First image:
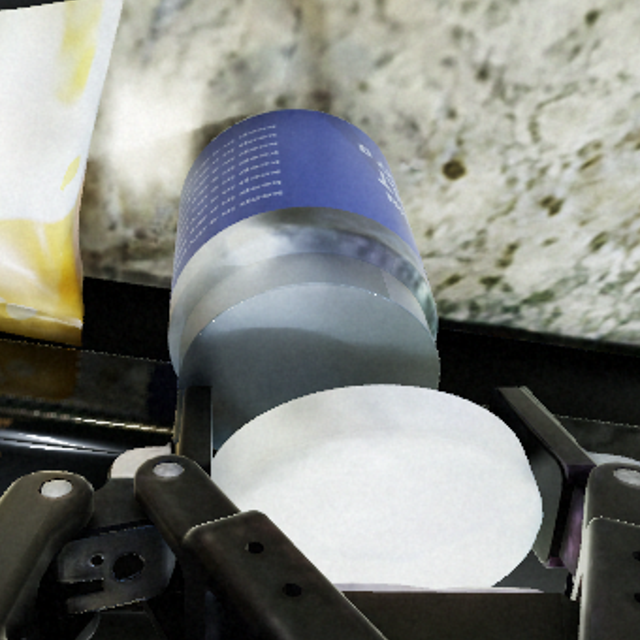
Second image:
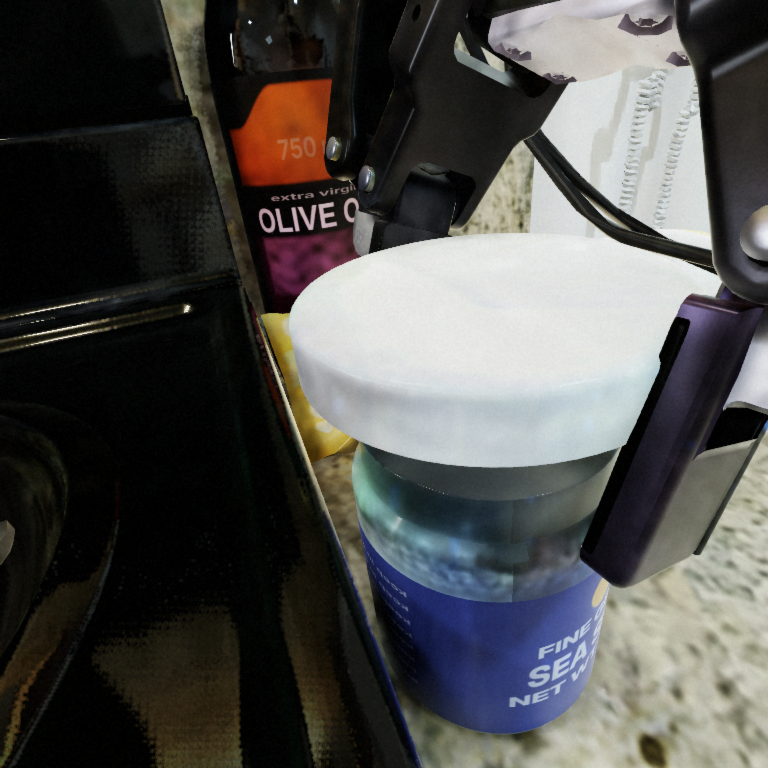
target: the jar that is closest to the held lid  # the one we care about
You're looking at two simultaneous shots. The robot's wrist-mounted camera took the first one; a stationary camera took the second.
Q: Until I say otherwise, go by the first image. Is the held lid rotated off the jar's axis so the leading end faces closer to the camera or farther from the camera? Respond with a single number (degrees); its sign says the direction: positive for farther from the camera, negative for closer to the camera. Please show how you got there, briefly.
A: If it were straight, the held lid would be seen about 53° from end-on
It's seen about 54° from end-on
Its back end leans 54 - 53 = 1° farther from the camera, so its leading end points closer to the camera
=> -1
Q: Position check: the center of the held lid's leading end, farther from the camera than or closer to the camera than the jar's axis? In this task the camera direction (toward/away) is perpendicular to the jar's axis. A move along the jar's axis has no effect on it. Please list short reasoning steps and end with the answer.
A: The first image: leading end at (360, 495), jar at (307, 390)
The second image: leading end at (481, 343), jar at (482, 403)
Let g be the gap along the axis, d the offset away from the first image's camera, and s the offset to the right in the first image
s ≈ 7.6 mm
In the first image it looks 23.0 mm out along the axis: 0.71 g + 0.71 d - 0.02 s = 23.0
In the second image it looks 10.9 mm out along the axis: 0.83 g - 0.45 d - 0.33 s = 10.9
Solving: g = 21.9 mm, d = 10.7 mm
=> farther
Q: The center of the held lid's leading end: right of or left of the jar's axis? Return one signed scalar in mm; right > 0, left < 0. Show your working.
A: Leading end at (360, 495), jar at (307, 390)
Gap along the axis ≈ 22.0 mm
Pushed straight on, it lands at (345, 418)
Its miss has a component of 33.8 px right
Scale that way ≈ 4.46 px/mm
Offset = 33.8 / 4.46 = 7.6 mm
=> 7.6
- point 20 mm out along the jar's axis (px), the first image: (316, 459)
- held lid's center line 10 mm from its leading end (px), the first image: (368, 537)
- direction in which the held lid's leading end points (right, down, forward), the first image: [0.03, -0.66, 0.75]
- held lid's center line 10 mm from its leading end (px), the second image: (481, 290)
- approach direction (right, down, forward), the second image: [0.09, 0.85, 0.51]
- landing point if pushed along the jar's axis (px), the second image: (480, 439)
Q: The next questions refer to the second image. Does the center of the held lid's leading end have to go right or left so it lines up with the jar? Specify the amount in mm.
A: right, 0.3 mm
